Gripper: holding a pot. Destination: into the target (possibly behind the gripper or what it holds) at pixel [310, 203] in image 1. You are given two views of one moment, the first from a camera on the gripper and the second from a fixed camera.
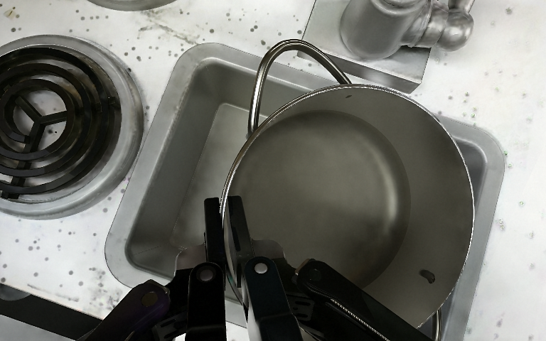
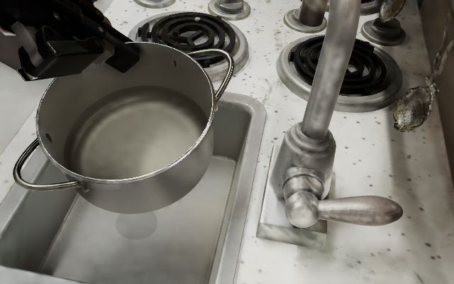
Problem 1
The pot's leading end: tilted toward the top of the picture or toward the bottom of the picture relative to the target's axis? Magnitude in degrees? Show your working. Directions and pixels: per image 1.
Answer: Leading end at [315, 203]
50 mm back along its center line: [348, 217]
If it were straight, that would be at [329, 200]
The difference has a component of 17.0 px toward the bottom of the picture
At about 2.0 px/mm, that's 17.0 / 2.0 = 8.5 mm
Its back end leans asin(8.5 / 50) = 10° that way, so its leading end points toward the top of the picture
=> up, 10°
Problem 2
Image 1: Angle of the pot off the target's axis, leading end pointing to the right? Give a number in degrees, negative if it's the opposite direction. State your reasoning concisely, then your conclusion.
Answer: Leading end at [315, 203]
50 mm back along its center line: [348, 217]
If it were straight, that would be at [329, 200]
The difference has a component of 19.7 px to the right
At about 1.98 px/mm, that's 19.7 / 1.98 = 9.9 mm
Its back end leans asin(9.9 / 50) = 11° that way, so its leading end points to the left
=> -11
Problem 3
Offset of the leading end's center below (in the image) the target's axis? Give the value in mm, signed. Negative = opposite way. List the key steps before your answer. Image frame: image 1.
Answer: Leading end at [315, 203], target at [310, 203]
Gap along the axis ≈ 19.4 mm
Pushed straight in, it lands at [311, 204]
Its miss has a component of 1.0 px toward the bottom of the picture
Scale that way ≈ 1.42 px/mm
Offset = 1.0 / 1.42 = 0.7 mm
=> 0.7
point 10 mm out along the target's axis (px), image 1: [312, 202]
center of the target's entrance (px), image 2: [143, 170]
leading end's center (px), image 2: [141, 153]
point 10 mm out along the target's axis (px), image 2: [142, 161]
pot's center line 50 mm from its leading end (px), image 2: [128, 115]
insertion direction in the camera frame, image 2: [-0.08, 0.74, 0.66]
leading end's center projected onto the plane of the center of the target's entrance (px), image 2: [142, 170]
